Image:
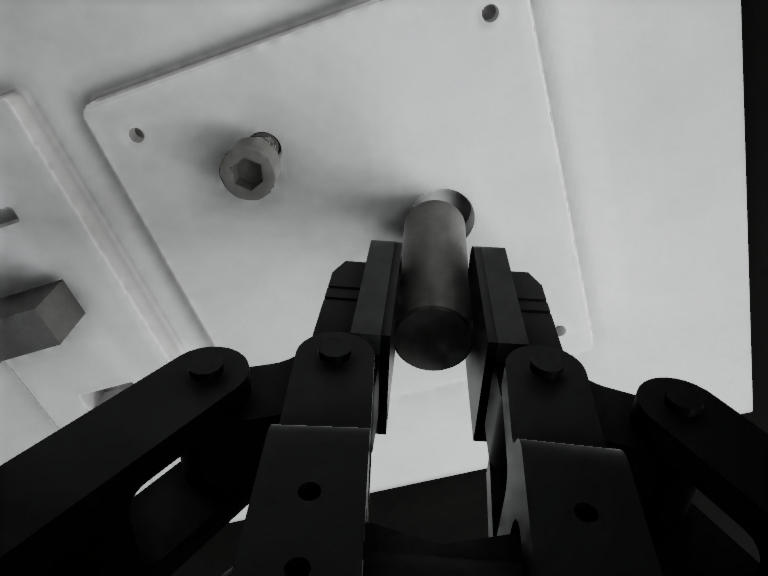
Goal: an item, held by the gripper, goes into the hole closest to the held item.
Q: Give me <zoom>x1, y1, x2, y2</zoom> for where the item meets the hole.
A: <zoom>360, 160, 600, 400</zoom>
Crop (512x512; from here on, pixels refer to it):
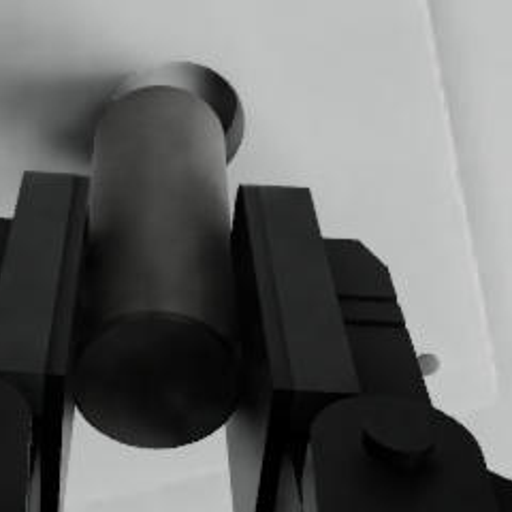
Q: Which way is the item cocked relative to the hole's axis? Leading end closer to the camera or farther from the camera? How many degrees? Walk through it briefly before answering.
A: Leading end at (159, 143)
30 mm back along its center line: (157, 273)
If it were straight, that would be at (174, 265)
The difference has a component of 6.0 px farther from the camera
At about 8.31 px/mm, that's 6.0 / 8.31 = 0.7 mm
Its back end leans asin(0.7 / 30) = 1° that way, so its leading end points closer to the camera
Answer: closer, 1 degree
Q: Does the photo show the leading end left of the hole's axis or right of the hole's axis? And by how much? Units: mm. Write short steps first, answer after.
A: Leading end at (159, 143), hole at (174, 127)
Gap along the axis ≈ 3.3 mm
Pushed straight in, it lands at (157, 132)
Its miss has a component of 17.2 px left
Scale that way ≈ 8.02 px/mm
Offset = 17.2 / 8.02 = 2.1 mm
Answer: left, 2.1 mm
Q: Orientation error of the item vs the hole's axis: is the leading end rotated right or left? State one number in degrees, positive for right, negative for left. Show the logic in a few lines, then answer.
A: Leading end at (159, 143)
30 mm back along its center line: (157, 273)
If it were straight, that would be at (174, 265)
The difference has a component of 18.7 px left
At about 9.67 px/mm, that's 18.7 / 9.67 = 1.9 mm
Its back end leans asin(1.9 / 30) = 4° that way, so its leading end points right
Answer: +4
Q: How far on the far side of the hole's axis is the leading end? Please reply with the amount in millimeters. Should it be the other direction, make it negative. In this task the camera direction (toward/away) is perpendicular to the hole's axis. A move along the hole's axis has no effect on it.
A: +0.3
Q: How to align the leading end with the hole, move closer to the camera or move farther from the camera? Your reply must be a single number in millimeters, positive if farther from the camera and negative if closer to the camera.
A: -0.3
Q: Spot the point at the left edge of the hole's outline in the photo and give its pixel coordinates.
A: (105, 137)
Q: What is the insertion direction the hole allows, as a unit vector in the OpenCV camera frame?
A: [0.02, -0.51, 0.86]
